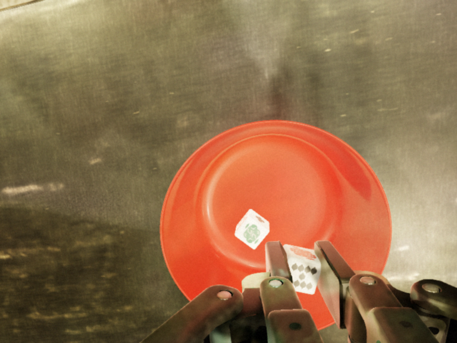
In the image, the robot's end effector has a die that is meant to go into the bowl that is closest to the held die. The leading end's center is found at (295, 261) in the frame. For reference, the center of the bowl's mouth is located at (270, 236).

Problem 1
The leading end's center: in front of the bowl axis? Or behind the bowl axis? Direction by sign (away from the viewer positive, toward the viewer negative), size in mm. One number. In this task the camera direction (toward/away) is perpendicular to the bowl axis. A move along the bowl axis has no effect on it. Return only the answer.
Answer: 10
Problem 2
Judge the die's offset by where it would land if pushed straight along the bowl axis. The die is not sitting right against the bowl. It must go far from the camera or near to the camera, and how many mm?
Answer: Near to the camera, by 10 mm.
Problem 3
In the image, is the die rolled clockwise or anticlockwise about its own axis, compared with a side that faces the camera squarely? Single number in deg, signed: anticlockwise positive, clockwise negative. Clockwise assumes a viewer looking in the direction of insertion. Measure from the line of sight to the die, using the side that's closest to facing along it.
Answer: -35
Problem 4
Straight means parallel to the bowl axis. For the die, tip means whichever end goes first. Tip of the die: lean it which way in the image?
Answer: Right
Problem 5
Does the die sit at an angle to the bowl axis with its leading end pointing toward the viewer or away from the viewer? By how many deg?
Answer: away, 1°
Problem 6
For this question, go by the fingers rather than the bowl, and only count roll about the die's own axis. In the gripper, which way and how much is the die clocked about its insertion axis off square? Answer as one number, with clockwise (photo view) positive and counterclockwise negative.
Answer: 14°
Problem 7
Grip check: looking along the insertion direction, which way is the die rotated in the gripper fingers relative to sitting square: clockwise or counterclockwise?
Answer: Clockwise
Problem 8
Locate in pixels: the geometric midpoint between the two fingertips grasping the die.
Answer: (297, 260)
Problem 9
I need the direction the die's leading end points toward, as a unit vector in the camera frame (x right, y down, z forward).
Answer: [0.01, -0.19, 0.98]
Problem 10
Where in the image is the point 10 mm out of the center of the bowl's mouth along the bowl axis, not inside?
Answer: (270, 244)
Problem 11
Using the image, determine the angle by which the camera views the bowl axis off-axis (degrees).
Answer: 23°
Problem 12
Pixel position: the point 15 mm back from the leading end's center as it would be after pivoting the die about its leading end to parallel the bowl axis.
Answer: (297, 276)
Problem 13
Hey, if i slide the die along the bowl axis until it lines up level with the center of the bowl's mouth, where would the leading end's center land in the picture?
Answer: (293, 252)
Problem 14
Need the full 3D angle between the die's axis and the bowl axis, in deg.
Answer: 6°
